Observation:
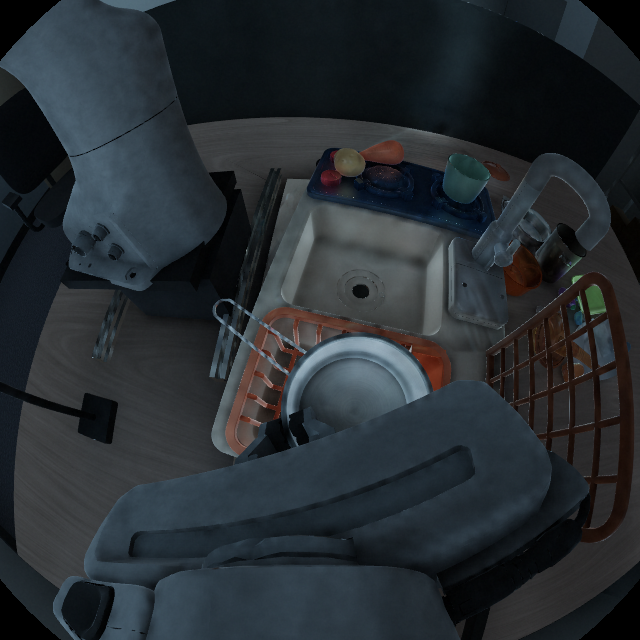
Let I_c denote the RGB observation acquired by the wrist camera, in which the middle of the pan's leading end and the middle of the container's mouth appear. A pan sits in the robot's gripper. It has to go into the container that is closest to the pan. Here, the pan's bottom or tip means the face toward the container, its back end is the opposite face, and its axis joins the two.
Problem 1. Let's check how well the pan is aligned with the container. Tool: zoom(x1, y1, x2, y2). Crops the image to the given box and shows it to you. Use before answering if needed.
zoom(100, 250, 480, 630)
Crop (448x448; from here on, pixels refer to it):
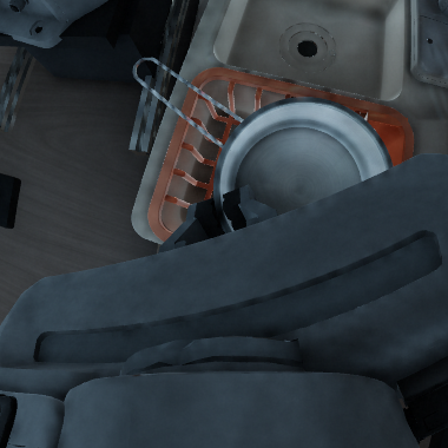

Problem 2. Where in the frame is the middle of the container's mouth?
[290, 174]

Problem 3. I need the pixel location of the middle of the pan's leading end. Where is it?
[300, 189]

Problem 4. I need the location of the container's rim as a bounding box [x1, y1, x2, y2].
[153, 71, 407, 279]

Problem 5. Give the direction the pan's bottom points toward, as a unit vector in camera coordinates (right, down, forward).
[-0.04, 0.37, 0.93]

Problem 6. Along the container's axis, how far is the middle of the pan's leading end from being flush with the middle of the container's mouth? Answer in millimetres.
Hard to tell from nearly end-on: about 0 to 12 mm. A look from the side would help.

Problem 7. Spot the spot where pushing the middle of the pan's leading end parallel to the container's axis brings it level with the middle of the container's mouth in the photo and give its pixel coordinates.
[298, 191]

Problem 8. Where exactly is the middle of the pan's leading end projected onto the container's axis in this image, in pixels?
[291, 172]

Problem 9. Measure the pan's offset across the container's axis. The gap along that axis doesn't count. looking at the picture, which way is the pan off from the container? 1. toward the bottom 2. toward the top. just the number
1

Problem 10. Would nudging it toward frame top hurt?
No

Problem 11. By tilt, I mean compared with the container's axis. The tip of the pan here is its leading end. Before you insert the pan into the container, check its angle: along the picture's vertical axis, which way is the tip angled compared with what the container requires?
Up

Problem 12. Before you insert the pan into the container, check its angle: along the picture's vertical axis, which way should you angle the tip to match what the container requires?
Down

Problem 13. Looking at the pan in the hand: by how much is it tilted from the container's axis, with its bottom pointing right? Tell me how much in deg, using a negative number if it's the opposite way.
-2

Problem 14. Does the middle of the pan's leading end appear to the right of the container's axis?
yes
